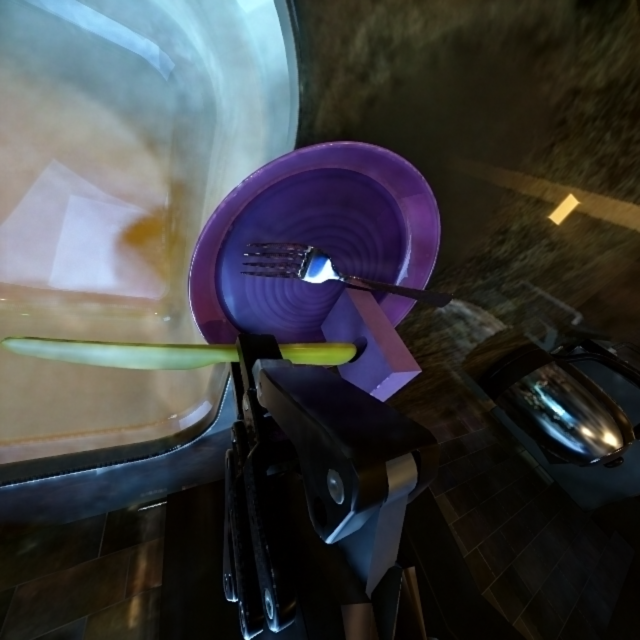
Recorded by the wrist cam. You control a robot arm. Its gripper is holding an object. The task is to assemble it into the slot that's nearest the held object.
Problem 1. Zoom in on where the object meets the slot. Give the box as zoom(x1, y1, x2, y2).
zoom(260, 280, 400, 420)
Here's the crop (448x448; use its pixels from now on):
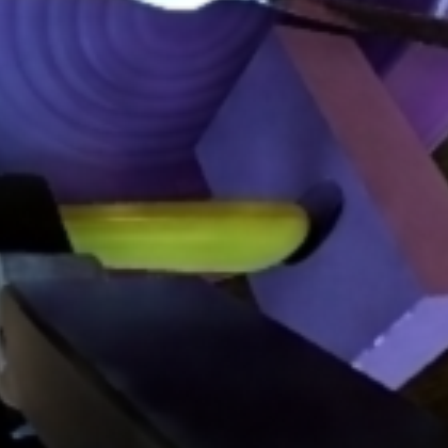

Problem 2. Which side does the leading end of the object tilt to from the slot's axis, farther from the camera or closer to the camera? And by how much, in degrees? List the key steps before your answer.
Leading end at [300, 237]
50 mm back along its center line: [104, 234]
If it were straight, that would be at [106, 239]
The difference has a component of 1.8 px farther from the camera
At about 2.13 px/mm, that's 1.8 / 2.13 = 0.8 mm
Its back end leans asin(0.8 / 50) = 1° that way, so its leading end points closer to the camera
Answer: 1 deg closer
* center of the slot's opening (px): [308, 222]
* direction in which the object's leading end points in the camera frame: [0.86, 0.08, 0.50]
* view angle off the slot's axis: 50 deg
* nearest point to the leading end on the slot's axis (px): [304, 222]
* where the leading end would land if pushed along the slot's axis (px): [304, 237]
